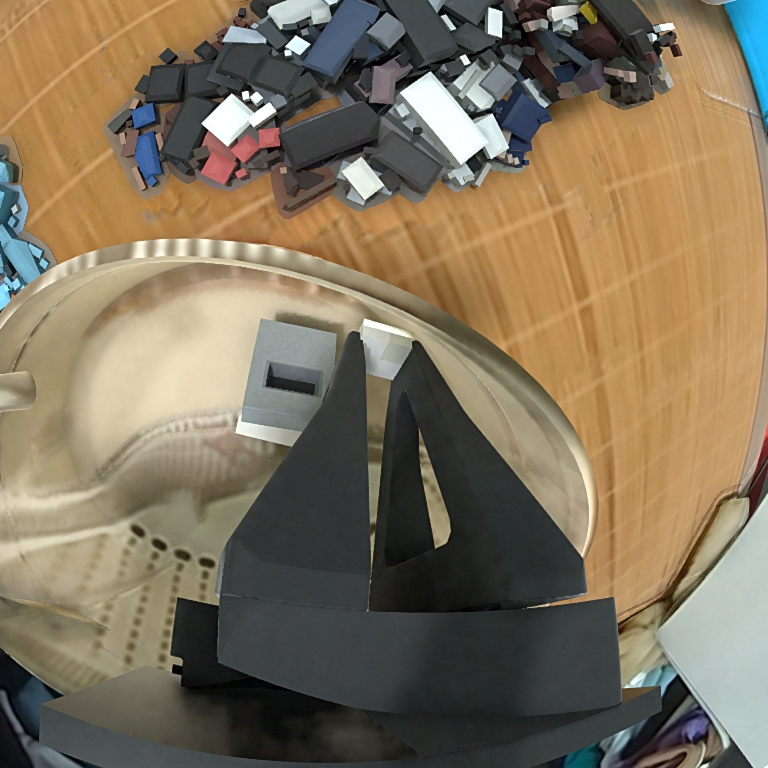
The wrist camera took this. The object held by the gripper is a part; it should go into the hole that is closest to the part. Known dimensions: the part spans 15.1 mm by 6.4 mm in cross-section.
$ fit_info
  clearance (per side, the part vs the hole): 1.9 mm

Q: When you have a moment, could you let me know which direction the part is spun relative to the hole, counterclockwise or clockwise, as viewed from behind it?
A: Clockwise
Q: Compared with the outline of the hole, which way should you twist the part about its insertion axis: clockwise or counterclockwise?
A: Twist it counterclockwise.
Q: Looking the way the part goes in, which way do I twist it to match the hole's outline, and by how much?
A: Counterclockwise, 4°
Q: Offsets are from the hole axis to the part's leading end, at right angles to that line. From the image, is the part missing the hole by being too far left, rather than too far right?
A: No
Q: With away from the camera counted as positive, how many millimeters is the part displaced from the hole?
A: -1 mm
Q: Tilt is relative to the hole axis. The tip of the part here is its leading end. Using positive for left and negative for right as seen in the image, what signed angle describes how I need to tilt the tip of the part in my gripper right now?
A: 2°
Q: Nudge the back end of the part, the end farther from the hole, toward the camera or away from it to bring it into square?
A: Toward the camera
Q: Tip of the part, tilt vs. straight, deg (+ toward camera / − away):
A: 5°
